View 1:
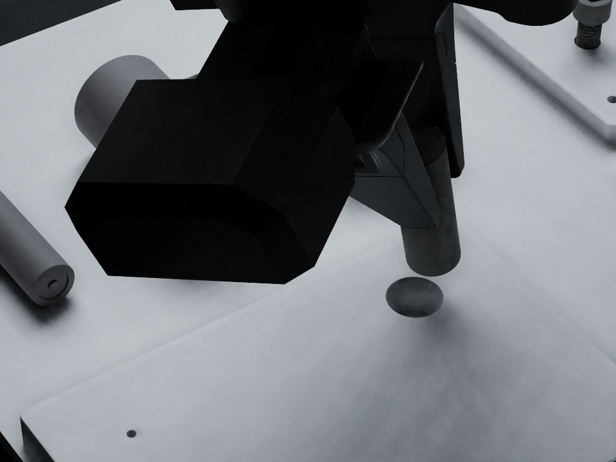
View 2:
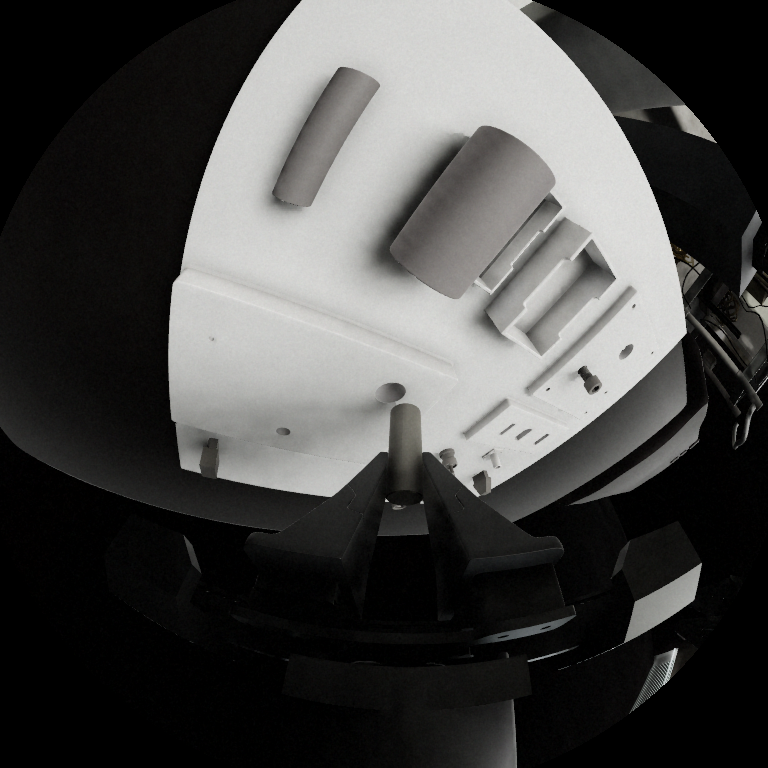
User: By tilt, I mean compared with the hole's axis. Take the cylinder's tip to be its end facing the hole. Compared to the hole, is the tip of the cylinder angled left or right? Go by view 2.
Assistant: Right.
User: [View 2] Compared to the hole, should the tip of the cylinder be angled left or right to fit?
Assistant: Left.
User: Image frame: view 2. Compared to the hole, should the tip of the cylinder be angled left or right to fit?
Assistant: Left.
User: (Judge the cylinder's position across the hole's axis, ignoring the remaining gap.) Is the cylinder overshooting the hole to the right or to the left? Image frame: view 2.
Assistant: right
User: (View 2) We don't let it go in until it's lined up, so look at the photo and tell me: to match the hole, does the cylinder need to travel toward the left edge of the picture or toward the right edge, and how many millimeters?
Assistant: Toward the left edge, 6 mm
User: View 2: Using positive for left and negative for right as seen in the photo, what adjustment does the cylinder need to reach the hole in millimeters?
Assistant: +6 mm
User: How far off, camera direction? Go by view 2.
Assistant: 4 mm too far from the camera.
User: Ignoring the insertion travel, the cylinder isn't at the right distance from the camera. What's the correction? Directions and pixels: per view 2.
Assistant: Bring it closer to the camera.
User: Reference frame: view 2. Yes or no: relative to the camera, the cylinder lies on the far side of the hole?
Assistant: Yes
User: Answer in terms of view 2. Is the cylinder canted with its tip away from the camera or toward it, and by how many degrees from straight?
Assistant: Tip away from the camera, 6°
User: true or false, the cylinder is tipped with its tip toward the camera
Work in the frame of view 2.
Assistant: false
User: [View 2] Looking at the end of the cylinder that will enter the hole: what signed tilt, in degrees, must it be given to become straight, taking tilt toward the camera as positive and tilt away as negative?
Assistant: 6°
